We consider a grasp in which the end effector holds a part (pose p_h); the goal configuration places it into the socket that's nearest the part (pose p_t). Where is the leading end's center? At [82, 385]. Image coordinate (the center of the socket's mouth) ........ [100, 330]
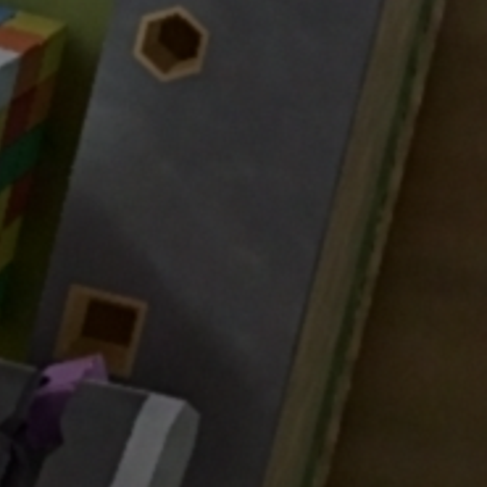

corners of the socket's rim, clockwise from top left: [76, 292], [138, 308], [123, 369], [61, 353]
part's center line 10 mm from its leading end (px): [54, 416]
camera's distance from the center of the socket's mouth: 38.6 cm
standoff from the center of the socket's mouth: 13.7 mm
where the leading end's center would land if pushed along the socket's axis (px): [118, 347]
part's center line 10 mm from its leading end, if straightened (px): [53, 415]
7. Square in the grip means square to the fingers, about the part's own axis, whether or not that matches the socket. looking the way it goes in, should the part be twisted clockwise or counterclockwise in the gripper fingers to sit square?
clockwise
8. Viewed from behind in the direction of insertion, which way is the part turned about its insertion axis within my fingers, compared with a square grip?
Anticlockwise
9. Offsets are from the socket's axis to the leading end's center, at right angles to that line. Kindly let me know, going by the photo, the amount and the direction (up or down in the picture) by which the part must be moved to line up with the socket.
Up, 2.5 mm
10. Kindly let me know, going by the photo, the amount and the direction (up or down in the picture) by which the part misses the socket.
Down, 2.5 mm
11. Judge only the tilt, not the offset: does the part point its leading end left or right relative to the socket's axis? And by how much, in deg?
0.7° left
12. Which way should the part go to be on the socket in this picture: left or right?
left
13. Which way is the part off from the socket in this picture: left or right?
right
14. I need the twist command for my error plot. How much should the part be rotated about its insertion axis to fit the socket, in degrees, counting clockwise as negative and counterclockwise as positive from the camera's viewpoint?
-28.5°
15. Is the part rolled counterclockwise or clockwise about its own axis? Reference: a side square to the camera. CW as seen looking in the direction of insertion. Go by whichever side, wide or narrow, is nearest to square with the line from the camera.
clockwise
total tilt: 1.0°
